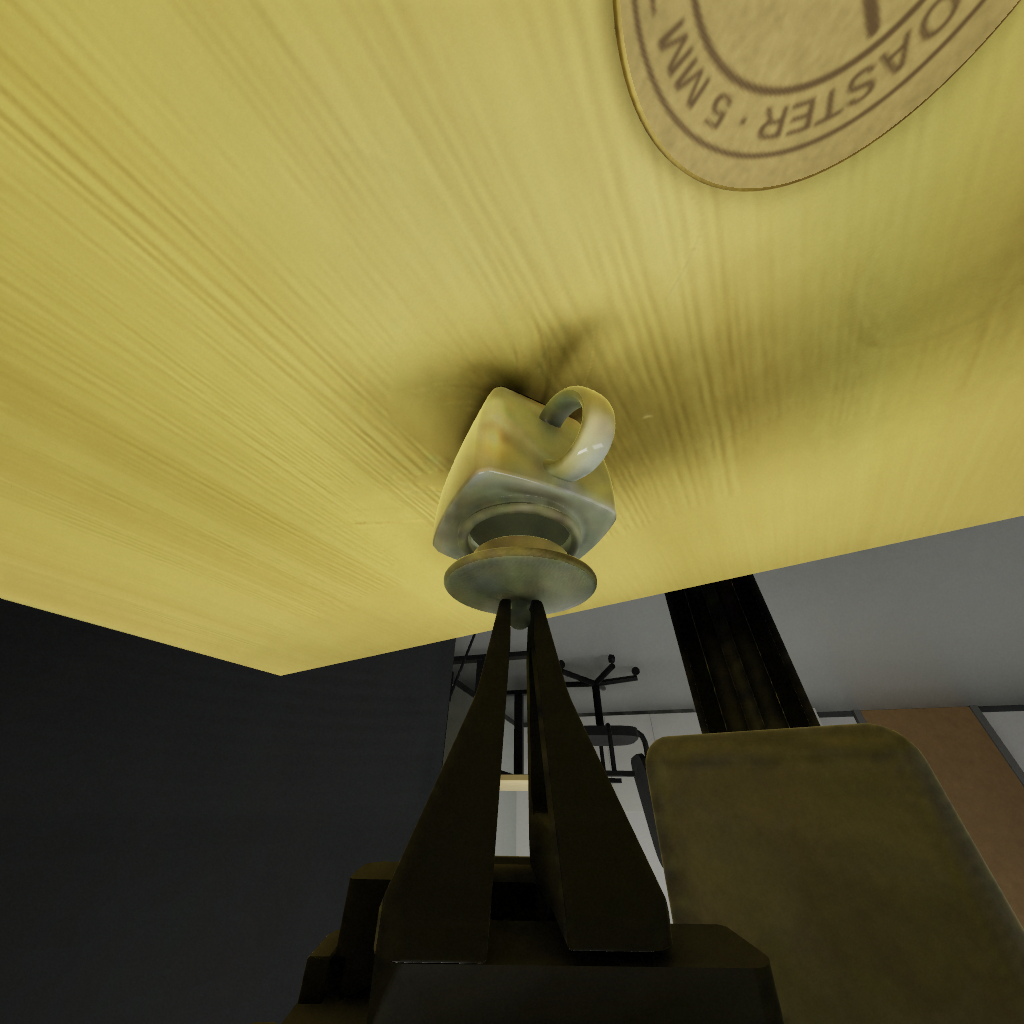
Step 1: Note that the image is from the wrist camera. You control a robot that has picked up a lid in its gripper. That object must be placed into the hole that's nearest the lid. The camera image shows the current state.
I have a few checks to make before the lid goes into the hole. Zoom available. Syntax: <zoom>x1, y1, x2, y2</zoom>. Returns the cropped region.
<zoom>390, 460, 620, 690</zoom>
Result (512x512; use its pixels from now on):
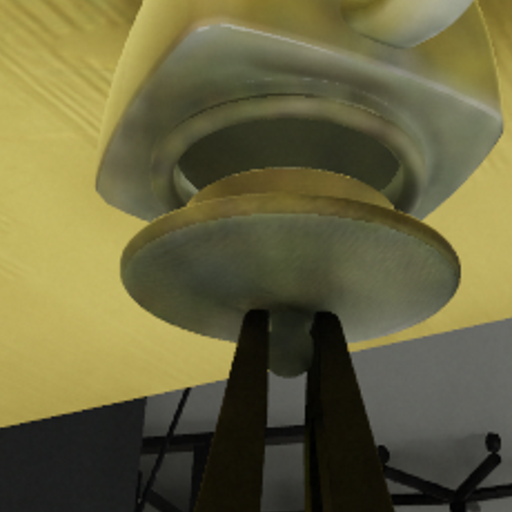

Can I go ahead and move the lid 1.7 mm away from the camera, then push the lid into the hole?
No. That move goes the wrong way. Swing the lid's back end 4 degrees towards the camera, pivoting on its leading end. Shift the lid 1.7 mm towards the camera. Then slide it straight in.

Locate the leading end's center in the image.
(289, 220)

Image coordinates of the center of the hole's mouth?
(287, 193)

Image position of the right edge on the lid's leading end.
(396, 222)

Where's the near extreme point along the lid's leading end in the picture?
(290, 165)

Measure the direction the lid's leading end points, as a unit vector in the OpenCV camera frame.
[0.02, -0.82, 0.57]

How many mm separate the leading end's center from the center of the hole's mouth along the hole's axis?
4.5 mm

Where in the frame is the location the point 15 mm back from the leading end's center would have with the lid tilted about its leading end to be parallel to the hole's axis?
(289, 300)

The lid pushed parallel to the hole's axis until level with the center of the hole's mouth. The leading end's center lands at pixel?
(289, 198)

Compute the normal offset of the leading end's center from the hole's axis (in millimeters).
1.8
